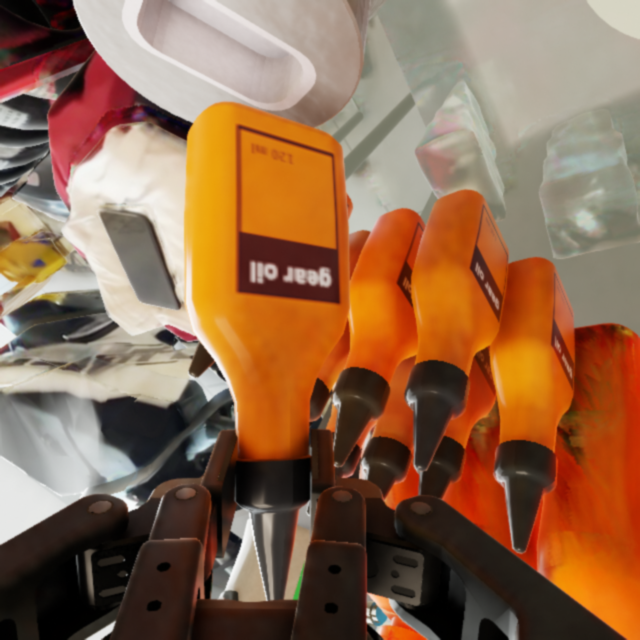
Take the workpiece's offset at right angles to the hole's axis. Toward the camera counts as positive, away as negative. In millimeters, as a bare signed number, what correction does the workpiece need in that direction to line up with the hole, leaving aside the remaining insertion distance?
8.2
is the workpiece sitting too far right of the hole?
yes
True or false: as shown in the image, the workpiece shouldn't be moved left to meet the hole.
False
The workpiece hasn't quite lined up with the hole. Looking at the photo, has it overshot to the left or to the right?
It has overshot to the right.
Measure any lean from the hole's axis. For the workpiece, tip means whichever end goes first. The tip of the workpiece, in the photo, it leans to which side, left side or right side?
left
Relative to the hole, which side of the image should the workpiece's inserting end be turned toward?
Right
